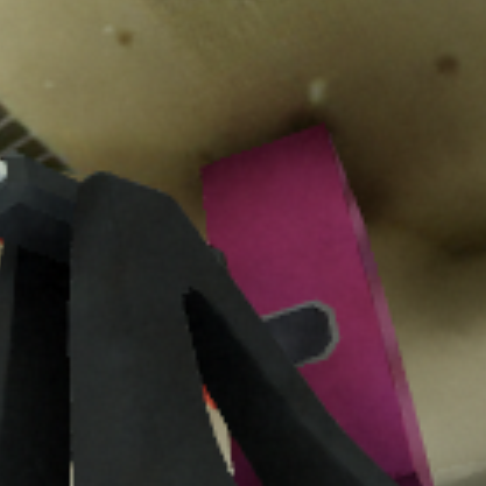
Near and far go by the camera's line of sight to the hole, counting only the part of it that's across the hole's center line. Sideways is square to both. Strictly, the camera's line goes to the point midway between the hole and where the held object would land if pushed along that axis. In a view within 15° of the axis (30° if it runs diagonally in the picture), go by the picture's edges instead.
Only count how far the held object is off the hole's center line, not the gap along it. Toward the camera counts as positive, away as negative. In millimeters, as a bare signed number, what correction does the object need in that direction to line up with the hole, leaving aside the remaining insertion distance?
-1.9

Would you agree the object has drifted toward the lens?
Yes

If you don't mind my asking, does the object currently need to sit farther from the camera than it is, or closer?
farther

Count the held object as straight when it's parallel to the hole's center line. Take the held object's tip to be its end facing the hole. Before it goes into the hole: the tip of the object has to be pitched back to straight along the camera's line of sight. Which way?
Toward the lens

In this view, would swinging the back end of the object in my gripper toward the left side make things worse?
Yes

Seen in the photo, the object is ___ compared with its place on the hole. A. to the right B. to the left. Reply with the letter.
B

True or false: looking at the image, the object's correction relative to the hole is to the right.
True
